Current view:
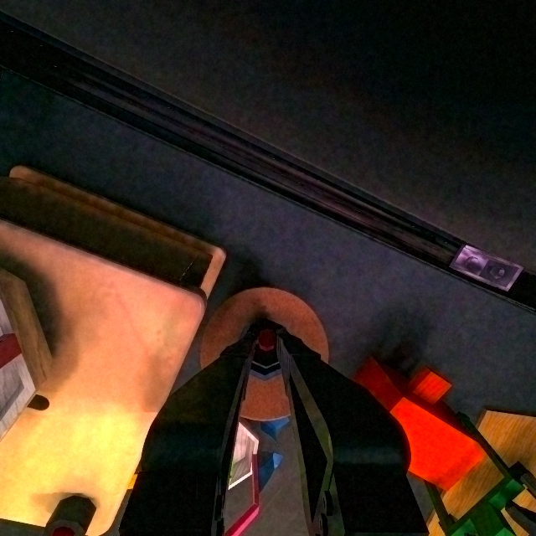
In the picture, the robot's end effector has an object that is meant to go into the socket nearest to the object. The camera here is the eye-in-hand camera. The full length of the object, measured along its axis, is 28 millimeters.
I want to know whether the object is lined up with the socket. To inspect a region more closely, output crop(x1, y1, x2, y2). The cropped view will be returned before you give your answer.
crop(210, 300, 310, 400)
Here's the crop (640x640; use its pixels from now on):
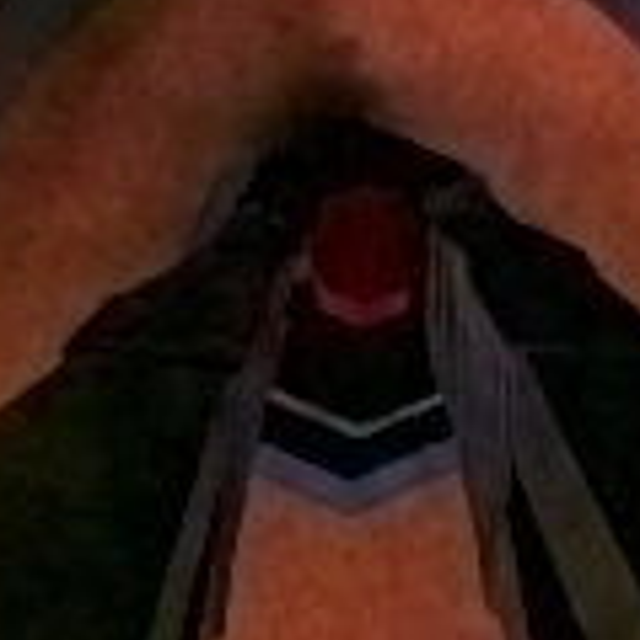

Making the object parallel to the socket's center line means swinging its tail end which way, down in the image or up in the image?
down

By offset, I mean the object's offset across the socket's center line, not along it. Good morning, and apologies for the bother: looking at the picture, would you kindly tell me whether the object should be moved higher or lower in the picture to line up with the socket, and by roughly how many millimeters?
Lower, by 1.6 mm

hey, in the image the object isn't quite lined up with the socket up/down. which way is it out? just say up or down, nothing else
up
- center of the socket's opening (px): [351, 309]
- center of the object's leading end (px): [358, 291]
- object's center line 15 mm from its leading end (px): [362, 268]
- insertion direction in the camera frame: [-0.04, 0.35, 0.94]
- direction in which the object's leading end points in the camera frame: [-0.03, 0.39, 0.92]

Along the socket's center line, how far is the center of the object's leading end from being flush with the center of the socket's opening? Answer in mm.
Hard to tell when looking along the axis: probably 0 to 16 mm. A look from the side would settle it.
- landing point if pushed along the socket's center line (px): [357, 292]
